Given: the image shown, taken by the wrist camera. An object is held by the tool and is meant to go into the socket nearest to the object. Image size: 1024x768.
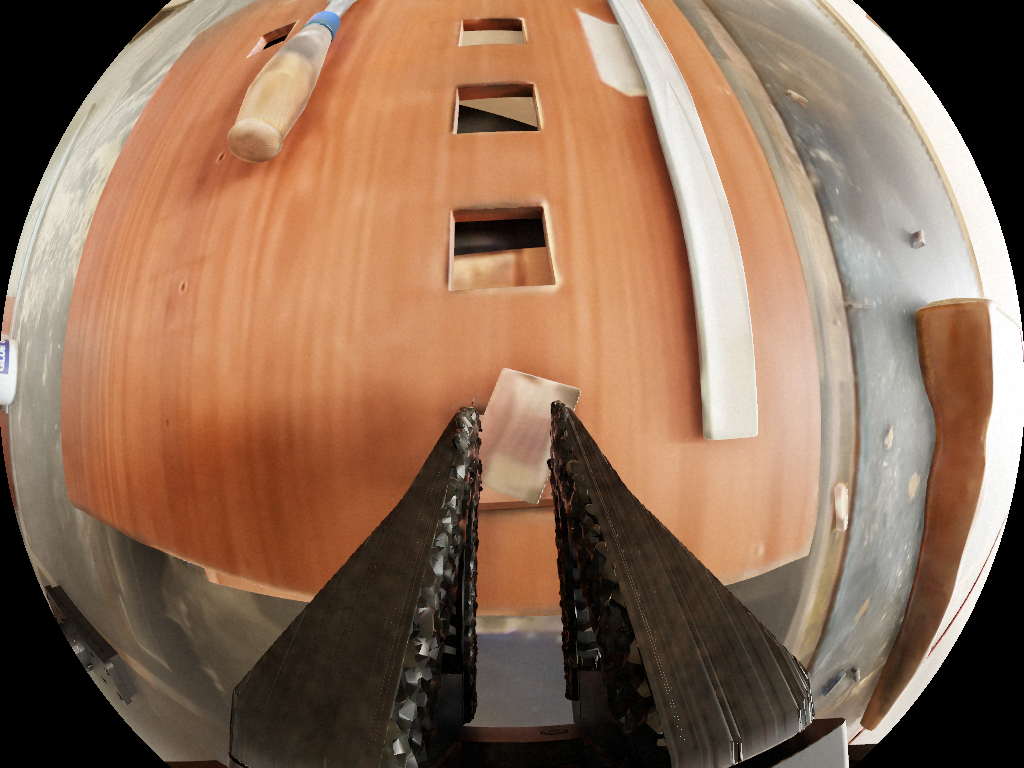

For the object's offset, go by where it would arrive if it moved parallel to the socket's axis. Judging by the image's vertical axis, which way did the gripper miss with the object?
Up
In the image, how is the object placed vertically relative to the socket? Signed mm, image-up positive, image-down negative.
+10 mm
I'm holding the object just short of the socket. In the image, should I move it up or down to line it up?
down
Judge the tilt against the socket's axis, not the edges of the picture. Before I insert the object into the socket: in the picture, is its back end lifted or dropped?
Dropped
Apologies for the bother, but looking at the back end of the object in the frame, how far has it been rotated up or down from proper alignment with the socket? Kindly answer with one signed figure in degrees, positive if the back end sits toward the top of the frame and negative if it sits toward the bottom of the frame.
-7°
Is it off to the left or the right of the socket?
right
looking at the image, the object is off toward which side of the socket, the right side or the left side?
the right side
